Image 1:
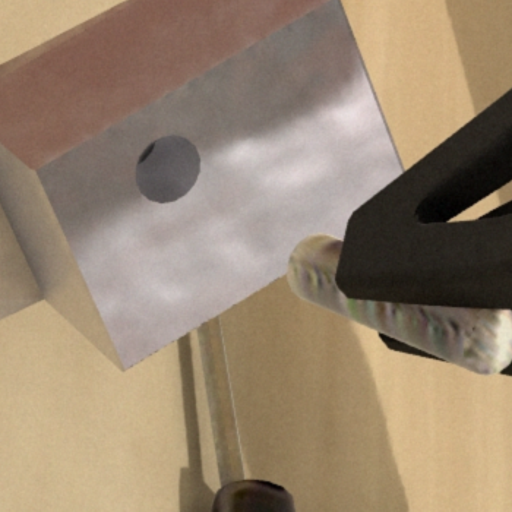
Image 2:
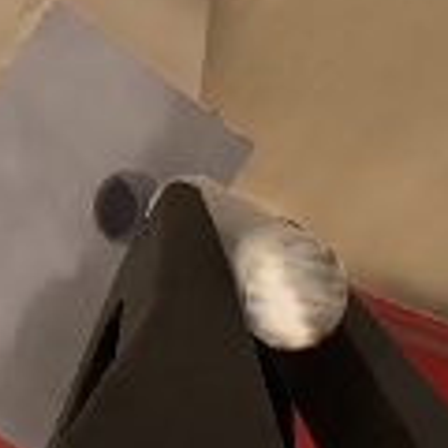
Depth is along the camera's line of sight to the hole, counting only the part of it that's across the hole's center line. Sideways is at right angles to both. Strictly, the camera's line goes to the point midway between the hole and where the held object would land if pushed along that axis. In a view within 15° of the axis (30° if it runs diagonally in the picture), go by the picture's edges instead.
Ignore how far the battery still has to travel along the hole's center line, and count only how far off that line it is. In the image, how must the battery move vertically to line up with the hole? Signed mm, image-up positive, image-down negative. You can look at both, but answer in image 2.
+1.1 mm
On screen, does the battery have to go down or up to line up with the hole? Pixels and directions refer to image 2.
Up
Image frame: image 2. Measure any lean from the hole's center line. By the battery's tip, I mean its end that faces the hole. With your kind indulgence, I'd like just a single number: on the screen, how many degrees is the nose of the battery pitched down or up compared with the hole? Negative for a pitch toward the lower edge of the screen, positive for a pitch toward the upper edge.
+9°
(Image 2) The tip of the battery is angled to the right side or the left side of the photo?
It is angled to the right side.
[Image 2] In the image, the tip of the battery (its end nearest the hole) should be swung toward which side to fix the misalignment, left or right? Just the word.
left
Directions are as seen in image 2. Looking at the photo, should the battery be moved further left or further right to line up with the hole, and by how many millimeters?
Further right, 3.9 mm
